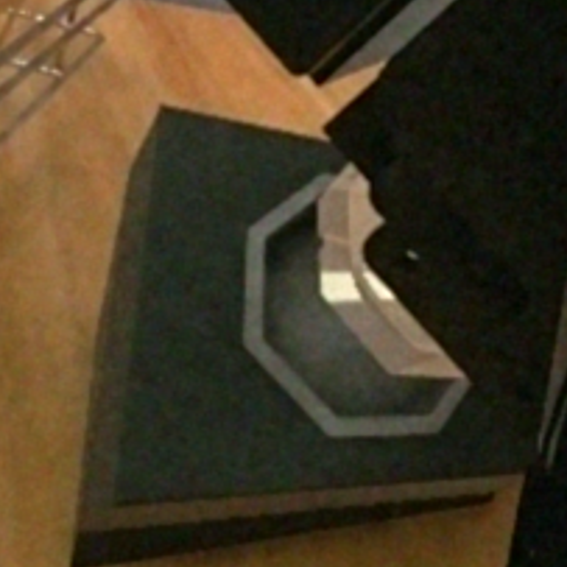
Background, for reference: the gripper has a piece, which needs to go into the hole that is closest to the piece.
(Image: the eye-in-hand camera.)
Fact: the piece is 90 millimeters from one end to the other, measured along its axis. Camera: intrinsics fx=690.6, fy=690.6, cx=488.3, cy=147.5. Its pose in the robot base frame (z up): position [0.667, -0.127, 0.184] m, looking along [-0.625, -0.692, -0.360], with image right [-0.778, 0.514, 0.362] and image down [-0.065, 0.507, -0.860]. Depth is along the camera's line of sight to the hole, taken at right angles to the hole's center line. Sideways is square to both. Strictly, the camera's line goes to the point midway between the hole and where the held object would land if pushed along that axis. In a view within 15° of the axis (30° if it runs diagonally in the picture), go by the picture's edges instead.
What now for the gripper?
Swing the piece's rear end 3 degrees up in the image and 5 degrees towards the camera, pivoting on its leading end. Move the piece 5 mm towards the camera. Then slide it straight in.

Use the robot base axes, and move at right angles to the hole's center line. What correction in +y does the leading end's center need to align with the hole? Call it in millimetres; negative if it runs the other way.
2

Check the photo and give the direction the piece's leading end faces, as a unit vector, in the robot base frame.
[0.10, -0.50, -0.86]

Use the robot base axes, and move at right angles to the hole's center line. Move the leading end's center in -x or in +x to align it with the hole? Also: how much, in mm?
4 mm +x

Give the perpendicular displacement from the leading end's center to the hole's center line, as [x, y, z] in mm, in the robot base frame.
[4.4, 2.3, -1.3]

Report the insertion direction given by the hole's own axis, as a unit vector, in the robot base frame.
[0.00, -0.49, -0.87]

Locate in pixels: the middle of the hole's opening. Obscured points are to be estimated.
[377, 296]

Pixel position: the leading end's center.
[418, 263]

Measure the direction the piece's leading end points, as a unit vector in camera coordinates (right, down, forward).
[-0.65, 0.48, 0.59]

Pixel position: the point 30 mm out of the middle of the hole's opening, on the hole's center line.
[430, 255]

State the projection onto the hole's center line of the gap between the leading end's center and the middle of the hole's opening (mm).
18

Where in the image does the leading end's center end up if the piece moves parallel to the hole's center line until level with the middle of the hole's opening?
[388, 286]

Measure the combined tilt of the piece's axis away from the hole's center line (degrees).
6
